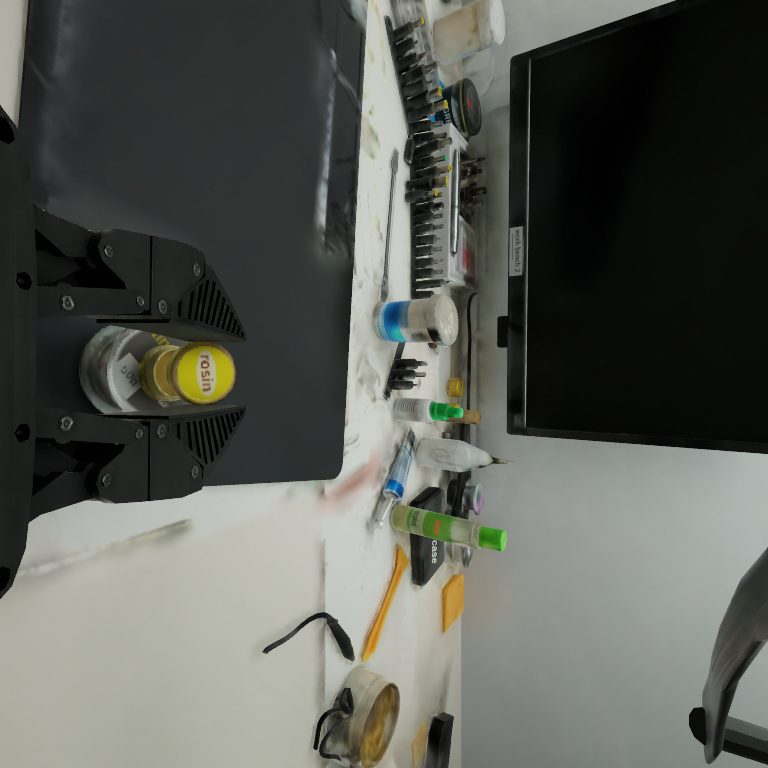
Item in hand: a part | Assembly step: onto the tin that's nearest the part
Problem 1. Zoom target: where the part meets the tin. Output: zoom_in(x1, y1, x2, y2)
zoom_in(90, 290, 250, 450)
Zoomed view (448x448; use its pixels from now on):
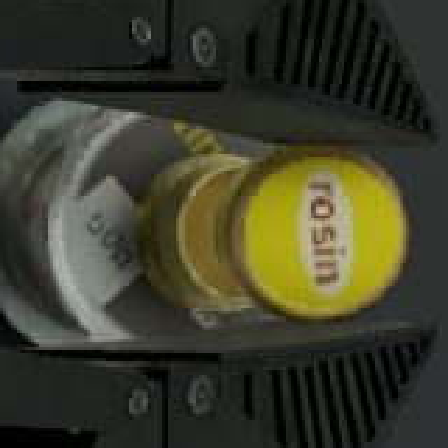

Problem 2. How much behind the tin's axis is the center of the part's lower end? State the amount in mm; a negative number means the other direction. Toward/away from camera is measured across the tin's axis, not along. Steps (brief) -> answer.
Leading end at (309, 233), tin at (247, 233)
Gap along the axis ≈ 27.4 mm
Pushed straight on, it lands at (215, 232)
Its miss has a component of 31.6 px toward the viewer
Scale that way ≈ 5.1 px/mm
Offset = 31.6 / 5.1 = 6.2 mm
So: -6.2

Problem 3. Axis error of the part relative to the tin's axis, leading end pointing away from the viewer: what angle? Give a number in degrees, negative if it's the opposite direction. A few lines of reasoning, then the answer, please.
If it were straight, the part would be seen about 35° from end-on
It's seen about 17° from end-on
Its back end leans 35 - 17 = 18° toward the viewer, so its leading end points away from the viewer
So: 18
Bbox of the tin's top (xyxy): [176, 161, 310, 305]
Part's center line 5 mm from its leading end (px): (319, 233)
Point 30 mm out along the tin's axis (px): (350, 234)
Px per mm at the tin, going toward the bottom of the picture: 5.3
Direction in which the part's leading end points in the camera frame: [-0.64, -0.01, 0.77]
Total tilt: 18 degrees
